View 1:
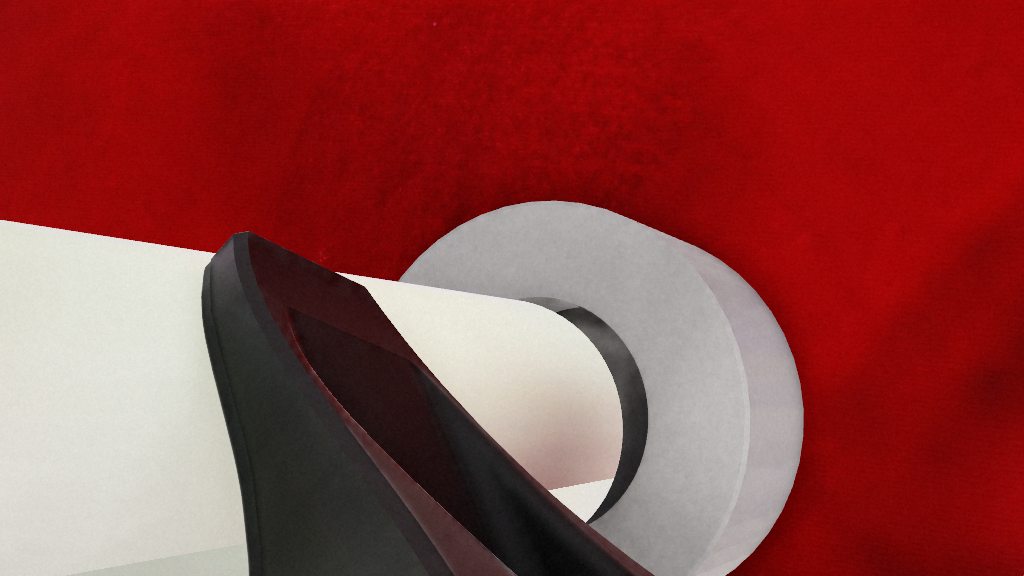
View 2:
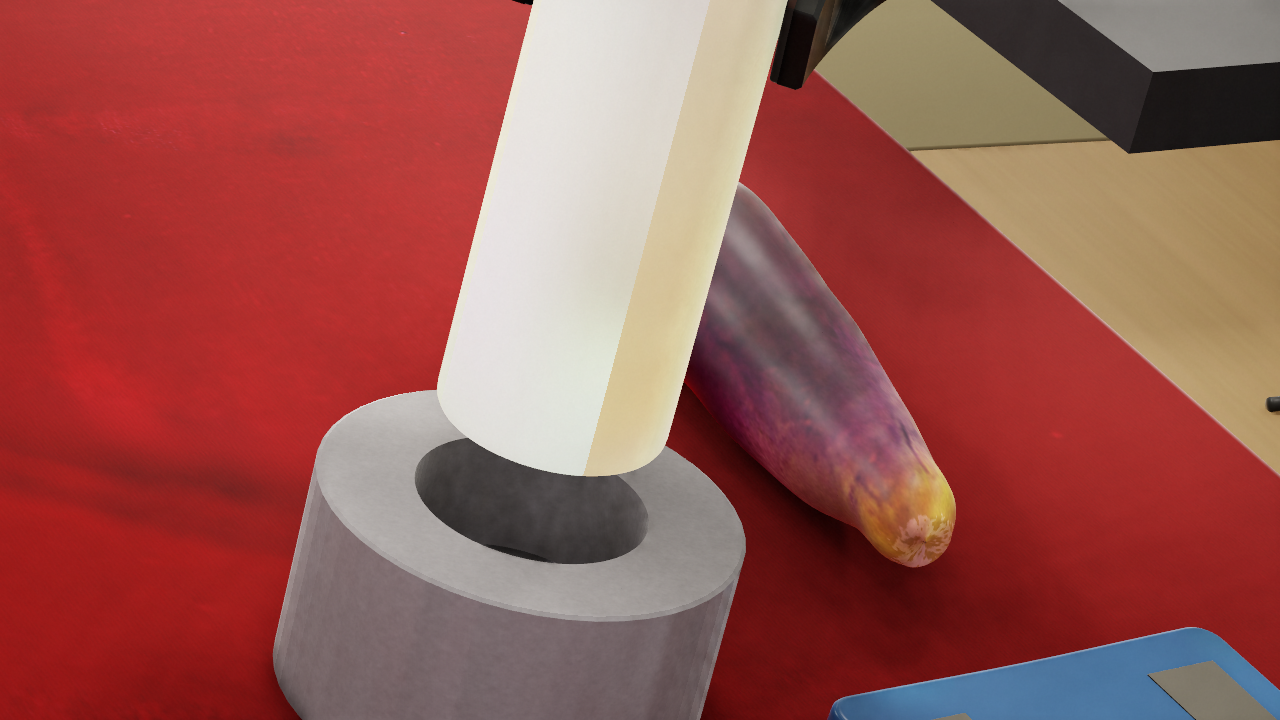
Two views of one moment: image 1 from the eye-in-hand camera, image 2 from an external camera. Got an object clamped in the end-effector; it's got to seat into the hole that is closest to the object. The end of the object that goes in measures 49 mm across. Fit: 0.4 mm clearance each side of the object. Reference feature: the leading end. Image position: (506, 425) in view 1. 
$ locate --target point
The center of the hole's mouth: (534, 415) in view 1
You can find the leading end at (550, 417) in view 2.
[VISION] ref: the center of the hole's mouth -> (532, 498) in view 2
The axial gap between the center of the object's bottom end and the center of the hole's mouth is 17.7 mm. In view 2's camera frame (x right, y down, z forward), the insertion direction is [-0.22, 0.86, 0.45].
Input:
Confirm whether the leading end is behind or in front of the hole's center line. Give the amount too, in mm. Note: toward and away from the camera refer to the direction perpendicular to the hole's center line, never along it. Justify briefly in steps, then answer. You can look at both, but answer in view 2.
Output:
View 2: leading end at (550, 417), hole at (532, 498)
View 1: leading end at (506, 425), hole at (534, 415)
Let g be the gap along the axis, d the offset away from view 2's camera, and s the offset to the right in view 2
s ≈ -0.4 mm
In view 2 it looks 17.0 mm out along the axis: 0.88 g + 0.48 d = 17.0
In view 1 it looks 5.3 mm out along the axis: 0.43 g - 0.64 d + 0.64 s = 5.3
Solving: g = 17.6 mm, d = 3.1 mm
Answer: behind, 3.1 mm
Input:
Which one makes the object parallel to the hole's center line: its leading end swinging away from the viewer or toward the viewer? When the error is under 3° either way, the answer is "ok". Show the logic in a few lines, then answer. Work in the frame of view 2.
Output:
If it were straight, the object would be seen about 62° from end-on
It's seen about 63° from end-on
Its back end leans 63 - 62 = 1° away from the viewer, so its leading end points toward the viewer
Answer: ok
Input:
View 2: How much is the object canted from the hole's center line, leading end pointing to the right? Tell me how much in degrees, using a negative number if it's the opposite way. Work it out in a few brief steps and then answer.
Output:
Leading end at (550, 417)
50 mm back along its center line: (606, 203)
If it were straight, that would be at (604, 203)
The difference has a component of 2.4 px to the right
At about 4.99 px/mm, that's 2.4 / 4.99 = 0.5 mm
Its back end leans asin(0.5 / 50) = 1° that way, so its leading end points to the left
Answer: -1
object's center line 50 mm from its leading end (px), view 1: (362, 434)
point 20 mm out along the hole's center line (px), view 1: (490, 416)
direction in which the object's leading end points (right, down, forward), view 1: [0.44, 0.08, 0.89]
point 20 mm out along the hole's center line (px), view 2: (553, 415)
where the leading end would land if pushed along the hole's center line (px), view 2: (532, 491)
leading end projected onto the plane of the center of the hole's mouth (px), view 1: (545, 424)
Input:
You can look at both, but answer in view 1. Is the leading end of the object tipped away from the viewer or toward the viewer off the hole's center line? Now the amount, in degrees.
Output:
0°
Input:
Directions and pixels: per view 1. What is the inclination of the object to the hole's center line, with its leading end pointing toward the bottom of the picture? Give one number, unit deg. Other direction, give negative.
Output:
-1
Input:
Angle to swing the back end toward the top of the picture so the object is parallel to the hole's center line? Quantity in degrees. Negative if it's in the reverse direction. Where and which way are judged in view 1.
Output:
1
